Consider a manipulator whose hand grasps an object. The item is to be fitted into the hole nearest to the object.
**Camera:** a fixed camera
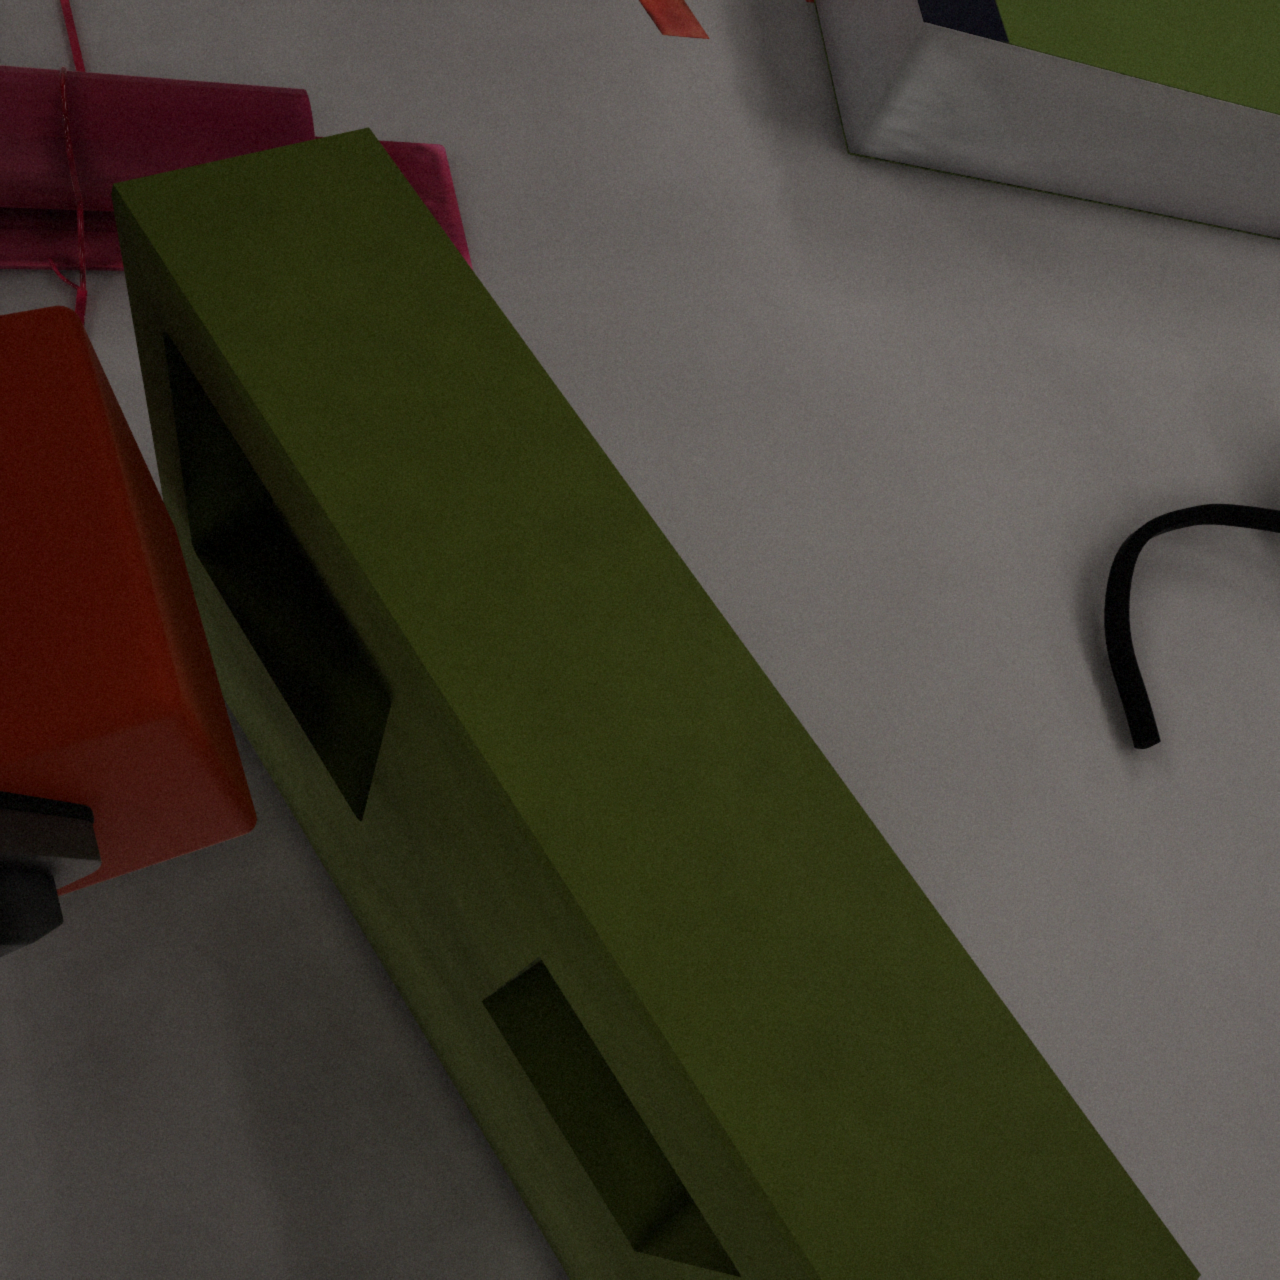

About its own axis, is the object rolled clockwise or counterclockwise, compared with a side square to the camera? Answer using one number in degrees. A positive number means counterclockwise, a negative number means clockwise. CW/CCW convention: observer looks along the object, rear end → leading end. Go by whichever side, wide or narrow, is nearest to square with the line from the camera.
28
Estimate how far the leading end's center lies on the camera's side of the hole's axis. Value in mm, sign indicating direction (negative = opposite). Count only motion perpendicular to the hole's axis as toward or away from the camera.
1.9
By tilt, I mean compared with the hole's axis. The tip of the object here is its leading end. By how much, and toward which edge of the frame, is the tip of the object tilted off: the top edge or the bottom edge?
8° toward the bottom edge
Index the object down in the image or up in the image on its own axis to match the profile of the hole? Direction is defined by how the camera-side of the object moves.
Down
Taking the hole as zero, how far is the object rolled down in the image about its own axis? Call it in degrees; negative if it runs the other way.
-2
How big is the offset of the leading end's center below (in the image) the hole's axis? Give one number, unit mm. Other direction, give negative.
-5.9
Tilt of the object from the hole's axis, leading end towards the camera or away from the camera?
Towards
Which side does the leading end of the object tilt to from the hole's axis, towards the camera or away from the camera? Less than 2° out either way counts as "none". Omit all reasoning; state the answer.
Towards
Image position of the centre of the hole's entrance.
x=273, y=605
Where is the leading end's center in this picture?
x=177, y=593
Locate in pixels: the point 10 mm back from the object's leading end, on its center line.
x=90, y=616
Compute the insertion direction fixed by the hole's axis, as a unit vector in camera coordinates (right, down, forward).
[0.77, -0.42, 0.47]
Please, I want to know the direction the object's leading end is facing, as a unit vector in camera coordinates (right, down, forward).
[0.91, -0.28, 0.30]
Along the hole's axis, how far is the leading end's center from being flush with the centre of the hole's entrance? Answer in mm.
10.0 mm
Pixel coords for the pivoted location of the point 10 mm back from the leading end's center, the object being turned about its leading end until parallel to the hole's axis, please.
x=94, y=628
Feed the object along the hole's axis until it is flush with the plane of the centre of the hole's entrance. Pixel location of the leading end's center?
x=255, y=561
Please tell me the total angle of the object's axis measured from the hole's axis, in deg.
15
